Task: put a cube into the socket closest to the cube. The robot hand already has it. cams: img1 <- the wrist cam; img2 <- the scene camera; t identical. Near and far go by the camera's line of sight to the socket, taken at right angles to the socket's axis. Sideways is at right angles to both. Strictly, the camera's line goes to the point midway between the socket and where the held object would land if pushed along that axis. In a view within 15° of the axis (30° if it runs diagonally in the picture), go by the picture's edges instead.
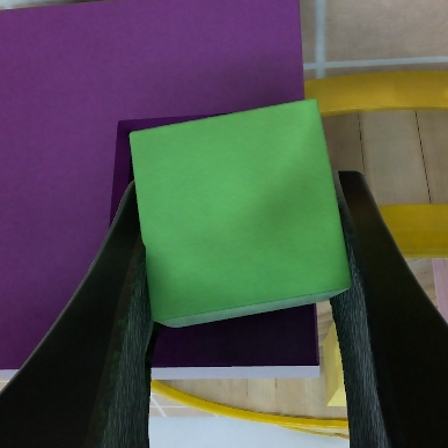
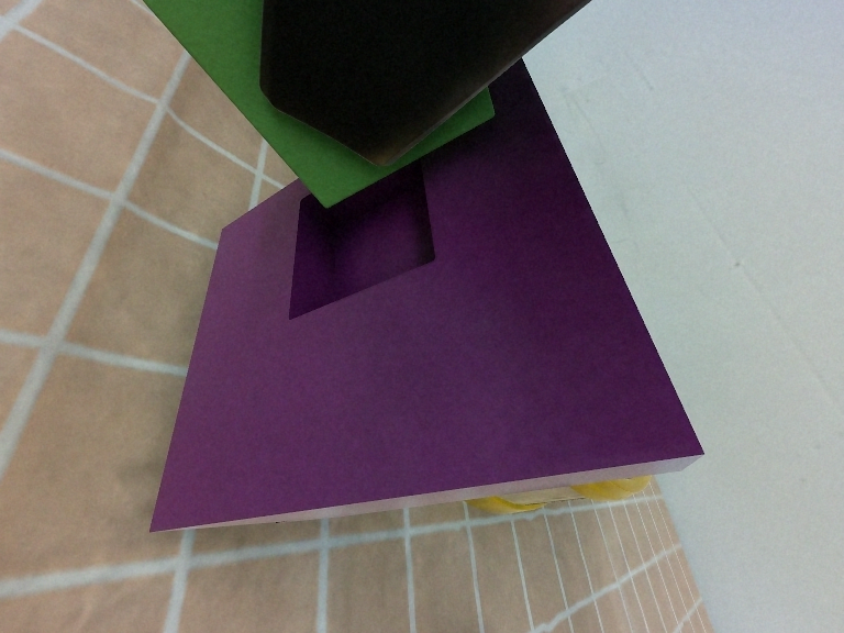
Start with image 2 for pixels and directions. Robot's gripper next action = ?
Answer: Tilt the cube's back end 8° to the left and 2° nearer to the camera, pivoting on its leading end. Roll it 9° clockwise, as seen from its back end. Move the cube 0.0196 m to the left and 0.0060 m nearer to the camera. Then guide it straight in.
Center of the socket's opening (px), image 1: [186, 183]
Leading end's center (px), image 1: [241, 236]
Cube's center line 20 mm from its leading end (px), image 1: [240, 220]
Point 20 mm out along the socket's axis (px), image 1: [169, 152]
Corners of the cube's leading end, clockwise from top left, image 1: [151, 177], [305, 149], [337, 299], [175, 328]
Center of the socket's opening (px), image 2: [353, 223]
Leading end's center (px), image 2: [391, 123]
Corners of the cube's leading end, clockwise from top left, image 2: [321, 127], [445, 48], [496, 117], [326, 214]
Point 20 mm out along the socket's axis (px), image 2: [277, 155]
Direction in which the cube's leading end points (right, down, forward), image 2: [0.42, 0.49, 0.77]
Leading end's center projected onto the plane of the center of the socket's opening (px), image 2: [408, 146]
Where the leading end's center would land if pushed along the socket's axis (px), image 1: [244, 243]
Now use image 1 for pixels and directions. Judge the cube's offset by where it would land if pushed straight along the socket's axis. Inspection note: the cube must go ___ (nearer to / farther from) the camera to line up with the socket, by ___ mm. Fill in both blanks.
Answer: Farther from, 19.5 mm
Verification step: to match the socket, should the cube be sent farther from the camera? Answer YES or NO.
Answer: YES
